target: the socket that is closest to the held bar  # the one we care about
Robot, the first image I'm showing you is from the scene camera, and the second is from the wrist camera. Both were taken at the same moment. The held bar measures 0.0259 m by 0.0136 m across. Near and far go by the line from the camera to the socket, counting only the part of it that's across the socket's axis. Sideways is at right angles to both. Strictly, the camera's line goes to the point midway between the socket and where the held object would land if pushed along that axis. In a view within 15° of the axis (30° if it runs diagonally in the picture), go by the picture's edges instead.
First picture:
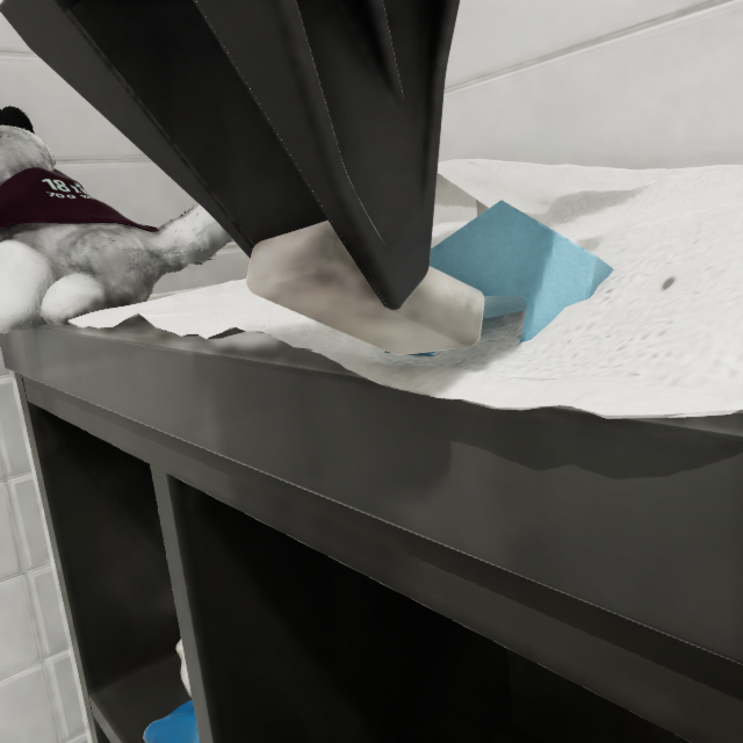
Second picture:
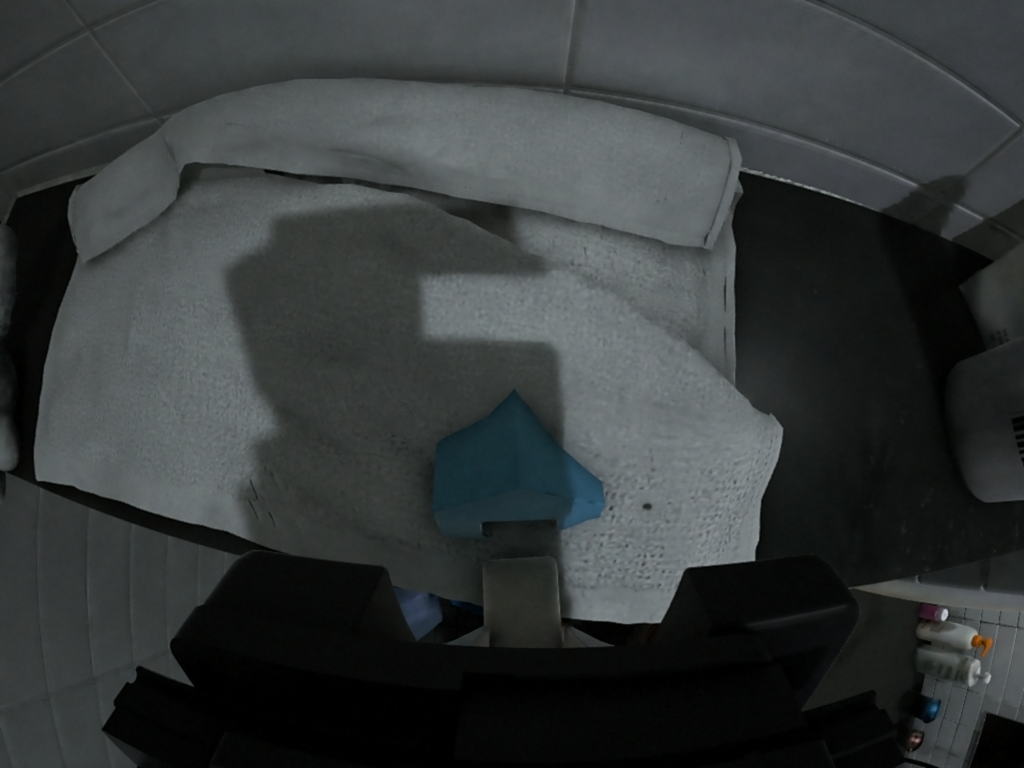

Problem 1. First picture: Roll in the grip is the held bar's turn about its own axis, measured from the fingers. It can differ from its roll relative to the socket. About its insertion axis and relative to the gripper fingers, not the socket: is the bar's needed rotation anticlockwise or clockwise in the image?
clockwise
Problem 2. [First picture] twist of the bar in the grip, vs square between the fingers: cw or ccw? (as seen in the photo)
ccw
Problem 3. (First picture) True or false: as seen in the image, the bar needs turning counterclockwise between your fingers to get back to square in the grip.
False
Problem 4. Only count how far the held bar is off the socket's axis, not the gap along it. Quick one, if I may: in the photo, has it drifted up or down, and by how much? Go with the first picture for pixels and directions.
Down, 3.1 mm
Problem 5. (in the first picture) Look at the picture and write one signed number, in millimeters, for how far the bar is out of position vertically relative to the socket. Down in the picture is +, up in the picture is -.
+3.1 mm
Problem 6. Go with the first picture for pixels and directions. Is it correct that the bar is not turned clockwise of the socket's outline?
Yes
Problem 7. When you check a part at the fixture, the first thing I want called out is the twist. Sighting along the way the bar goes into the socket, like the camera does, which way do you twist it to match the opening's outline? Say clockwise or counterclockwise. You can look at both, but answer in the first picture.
clockwise
